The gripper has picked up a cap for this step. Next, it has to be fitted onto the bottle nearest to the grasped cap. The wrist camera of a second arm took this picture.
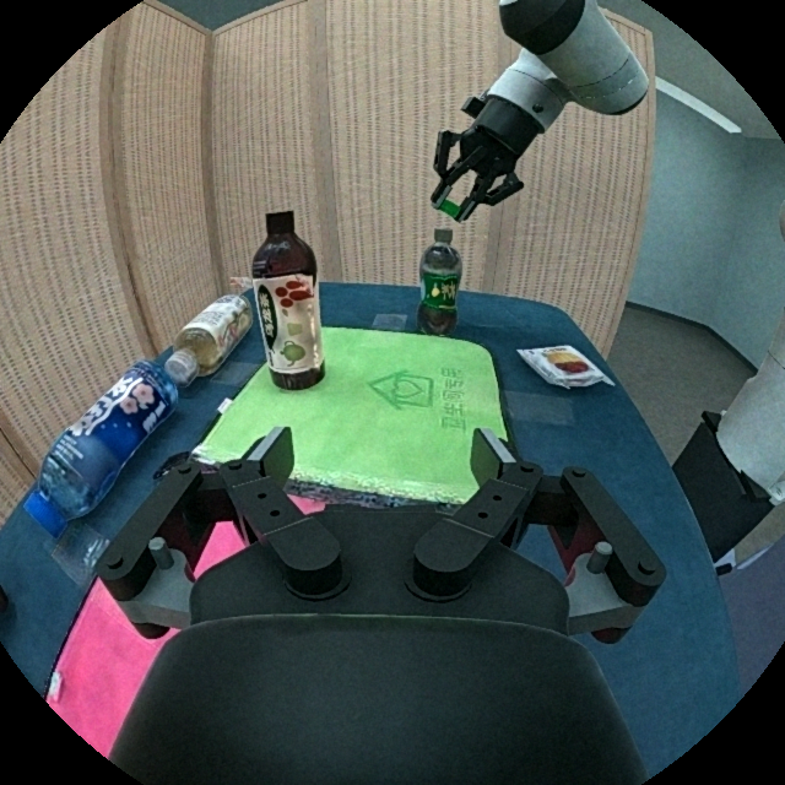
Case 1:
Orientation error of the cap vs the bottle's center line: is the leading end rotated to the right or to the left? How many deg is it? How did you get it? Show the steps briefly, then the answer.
Leading end at (445, 212)
10 mm back along its center line: (448, 206)
If it were straight, that would be at (445, 205)
The difference has a component of 3.3 px to the right
At about 0.74 px/mm, that's 3.3 / 0.74 = 4.5 mm
Its top leans asin(4.5 / 10) = 27° that way, so its leading end points to the left
Answer: Left, 27°

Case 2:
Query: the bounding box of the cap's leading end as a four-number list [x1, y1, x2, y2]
[435, 207, 454, 218]

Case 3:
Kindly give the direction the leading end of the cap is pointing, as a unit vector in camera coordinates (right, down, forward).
[-0.46, 0.71, 0.53]

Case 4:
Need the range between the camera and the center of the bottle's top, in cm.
46.1 cm

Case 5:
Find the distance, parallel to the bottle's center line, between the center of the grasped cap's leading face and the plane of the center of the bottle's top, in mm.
23.0 mm

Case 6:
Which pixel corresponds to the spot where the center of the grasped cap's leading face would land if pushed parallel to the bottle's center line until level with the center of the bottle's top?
(444, 228)
